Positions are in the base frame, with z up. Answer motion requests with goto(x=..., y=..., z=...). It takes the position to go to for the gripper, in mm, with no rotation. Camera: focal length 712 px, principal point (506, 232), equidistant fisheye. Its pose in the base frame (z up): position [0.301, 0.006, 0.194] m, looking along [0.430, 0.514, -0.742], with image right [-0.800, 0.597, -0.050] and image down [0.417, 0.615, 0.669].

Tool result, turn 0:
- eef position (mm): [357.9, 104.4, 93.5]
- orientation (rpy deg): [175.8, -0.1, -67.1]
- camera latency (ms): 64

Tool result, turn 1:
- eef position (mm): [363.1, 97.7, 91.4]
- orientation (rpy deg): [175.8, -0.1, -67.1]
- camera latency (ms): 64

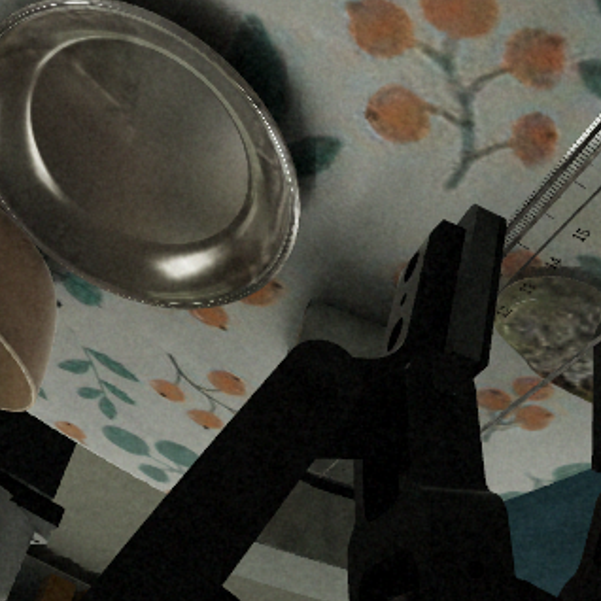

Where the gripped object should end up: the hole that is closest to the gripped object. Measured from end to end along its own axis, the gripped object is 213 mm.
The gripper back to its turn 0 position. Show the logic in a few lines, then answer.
Now at [363.1, 97.7, 91.4]
Move by [-5.2, 6.7, 2.1]
x: 363.1 - 5.2 = 357.9
y: 97.7 + 6.7 = 104.4
z: 91.4 + 2.1 = 93.5
Answer: goto(x=357.9, y=104.4, z=93.5)

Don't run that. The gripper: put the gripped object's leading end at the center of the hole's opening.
goto(x=366.7, y=99.9, z=91.6)

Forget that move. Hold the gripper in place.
goto(x=363.1, y=97.7, z=91.4)
